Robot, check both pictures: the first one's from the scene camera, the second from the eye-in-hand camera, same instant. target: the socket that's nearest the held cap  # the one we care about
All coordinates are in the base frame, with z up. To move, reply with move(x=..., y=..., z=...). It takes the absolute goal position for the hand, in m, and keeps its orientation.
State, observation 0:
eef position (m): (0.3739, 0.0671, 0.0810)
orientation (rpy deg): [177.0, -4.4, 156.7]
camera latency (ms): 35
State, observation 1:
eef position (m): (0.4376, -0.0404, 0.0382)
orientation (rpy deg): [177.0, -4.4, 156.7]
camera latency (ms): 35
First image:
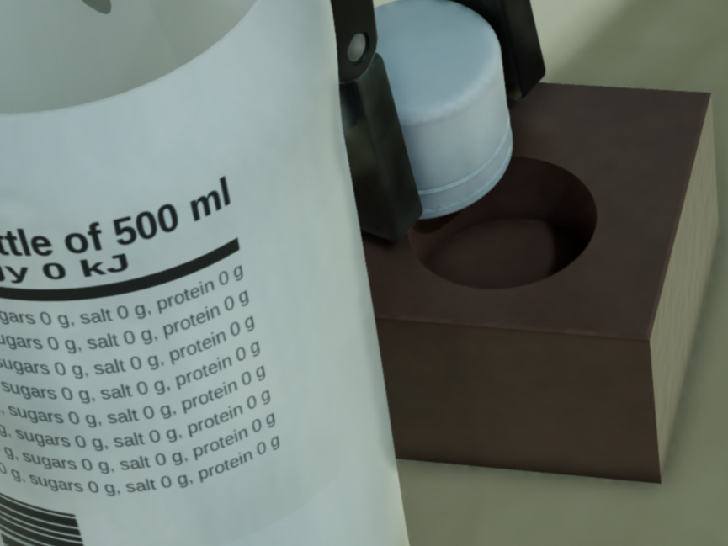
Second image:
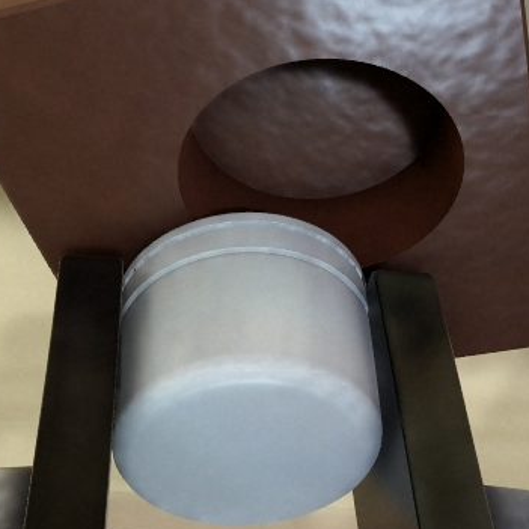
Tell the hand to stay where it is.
move(x=0.4376, y=-0.0404, z=0.0382)
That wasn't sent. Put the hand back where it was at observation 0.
move(x=0.3739, y=0.0671, z=0.0810)
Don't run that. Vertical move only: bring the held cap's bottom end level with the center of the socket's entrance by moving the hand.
move(x=0.4376, y=-0.0404, z=0.0367)
